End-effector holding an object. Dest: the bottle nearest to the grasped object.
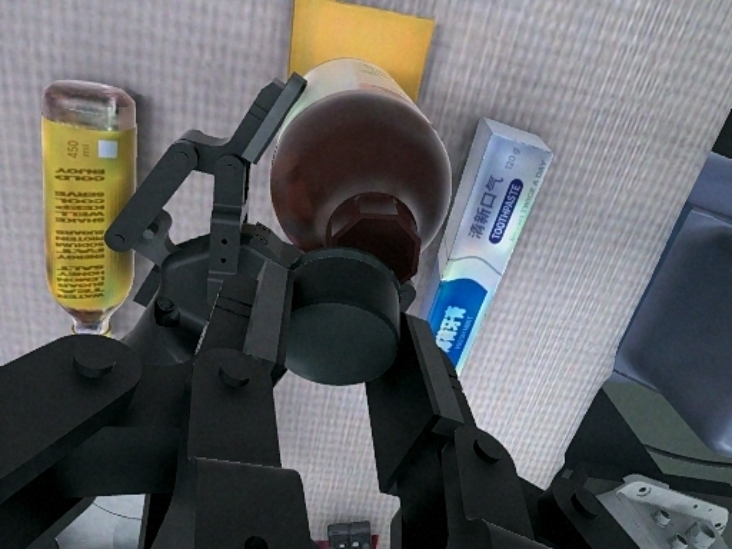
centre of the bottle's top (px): (375,255)
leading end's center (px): (340,294)
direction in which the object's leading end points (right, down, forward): [0.04, -0.65, 0.75]
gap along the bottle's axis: 5.1 mm
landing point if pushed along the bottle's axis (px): (340,284)
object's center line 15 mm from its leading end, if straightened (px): (343,328)

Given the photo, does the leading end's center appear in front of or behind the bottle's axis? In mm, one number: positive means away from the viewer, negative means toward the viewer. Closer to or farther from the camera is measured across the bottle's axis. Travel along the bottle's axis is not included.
6.7

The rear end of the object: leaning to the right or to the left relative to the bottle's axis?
left

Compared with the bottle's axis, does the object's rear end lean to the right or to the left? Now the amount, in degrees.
left, 8 deg

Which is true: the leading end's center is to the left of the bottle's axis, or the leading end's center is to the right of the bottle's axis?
left

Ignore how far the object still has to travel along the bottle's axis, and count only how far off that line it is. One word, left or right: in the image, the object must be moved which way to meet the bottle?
right

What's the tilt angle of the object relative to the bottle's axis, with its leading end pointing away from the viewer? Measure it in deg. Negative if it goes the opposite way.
-12
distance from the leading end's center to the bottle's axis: 12.0 mm
